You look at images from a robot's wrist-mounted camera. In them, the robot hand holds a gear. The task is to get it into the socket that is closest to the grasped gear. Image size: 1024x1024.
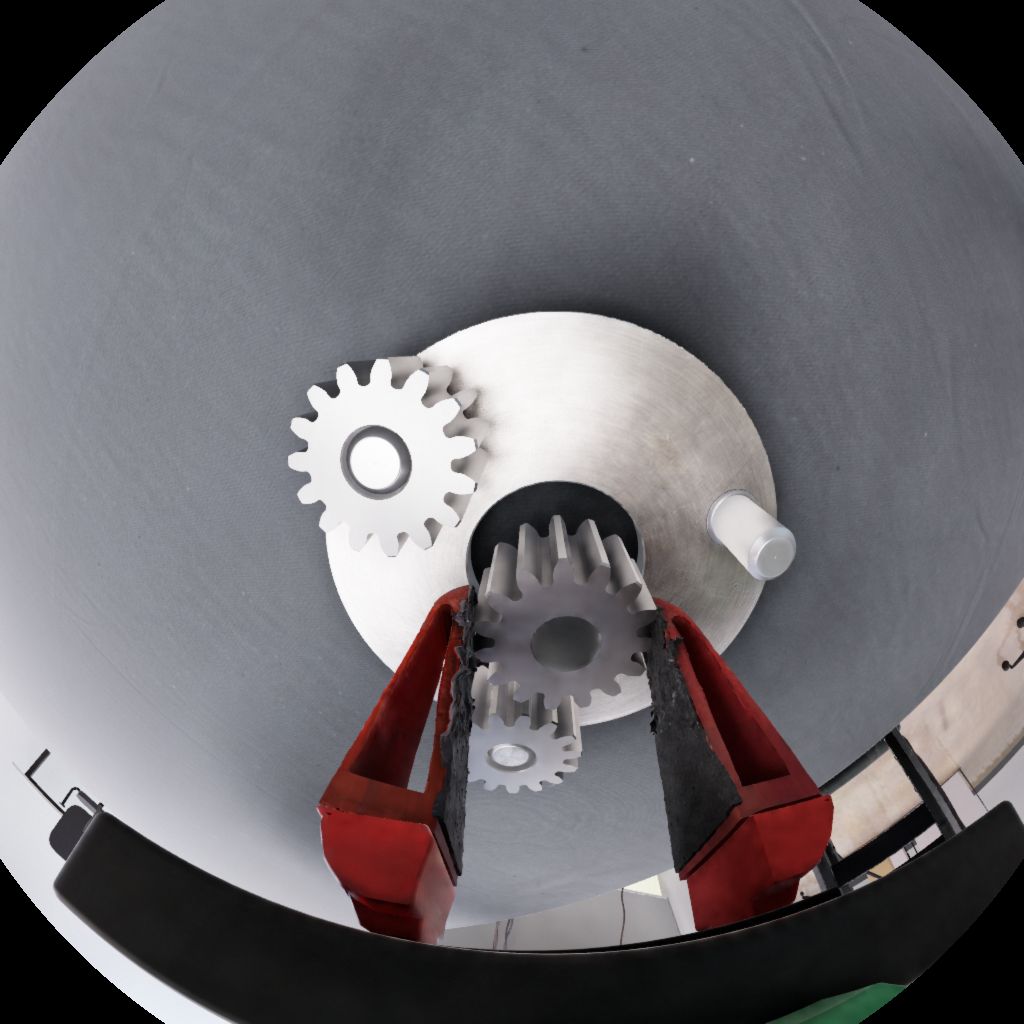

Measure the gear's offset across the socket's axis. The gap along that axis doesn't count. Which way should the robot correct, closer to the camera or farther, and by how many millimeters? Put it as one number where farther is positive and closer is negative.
-3 mm
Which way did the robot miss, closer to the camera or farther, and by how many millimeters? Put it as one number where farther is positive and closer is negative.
+3 mm
